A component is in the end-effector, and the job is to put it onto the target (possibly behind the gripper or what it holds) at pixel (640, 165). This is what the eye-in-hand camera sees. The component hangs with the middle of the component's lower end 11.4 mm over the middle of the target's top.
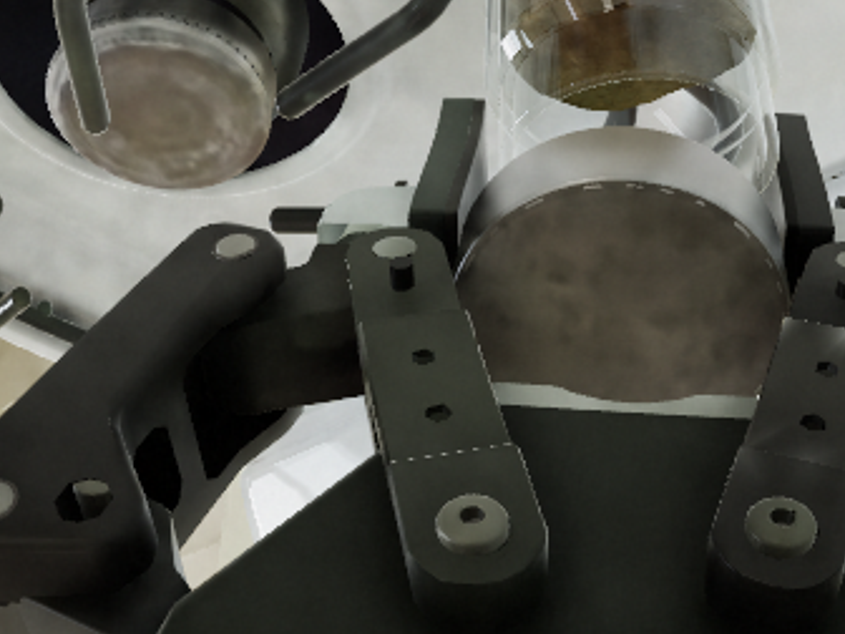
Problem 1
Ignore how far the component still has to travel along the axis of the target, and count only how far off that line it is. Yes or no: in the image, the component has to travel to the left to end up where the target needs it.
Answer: No
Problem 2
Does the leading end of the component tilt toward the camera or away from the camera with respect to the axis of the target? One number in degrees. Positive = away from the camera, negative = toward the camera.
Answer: 23.2
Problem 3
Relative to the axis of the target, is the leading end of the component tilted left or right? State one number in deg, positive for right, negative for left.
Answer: 2.2
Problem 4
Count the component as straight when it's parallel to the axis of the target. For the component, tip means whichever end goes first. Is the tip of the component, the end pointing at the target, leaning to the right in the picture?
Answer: Yes
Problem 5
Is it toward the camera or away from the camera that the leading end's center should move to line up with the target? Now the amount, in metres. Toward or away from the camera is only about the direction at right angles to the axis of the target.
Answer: Toward, 0.0079 m
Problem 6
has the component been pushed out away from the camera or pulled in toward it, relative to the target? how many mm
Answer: pushed out away from the camera, 7.9 mm
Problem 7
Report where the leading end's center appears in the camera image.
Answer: x=620, y=267
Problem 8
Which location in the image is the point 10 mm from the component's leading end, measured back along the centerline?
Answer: x=619, y=310
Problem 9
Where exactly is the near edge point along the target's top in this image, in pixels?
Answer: x=634, y=70
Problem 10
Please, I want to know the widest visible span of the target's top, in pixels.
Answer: 281 px
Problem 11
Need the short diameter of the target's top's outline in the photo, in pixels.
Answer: 171 px
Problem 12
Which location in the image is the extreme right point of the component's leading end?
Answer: x=781, y=259
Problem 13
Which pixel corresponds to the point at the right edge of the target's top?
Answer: x=781, y=155
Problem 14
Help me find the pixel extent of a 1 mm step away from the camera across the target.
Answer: 4.4
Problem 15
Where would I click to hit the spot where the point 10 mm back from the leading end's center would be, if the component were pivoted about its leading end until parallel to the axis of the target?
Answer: x=624, y=330
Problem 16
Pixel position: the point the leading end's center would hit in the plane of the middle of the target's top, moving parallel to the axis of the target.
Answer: x=615, y=200
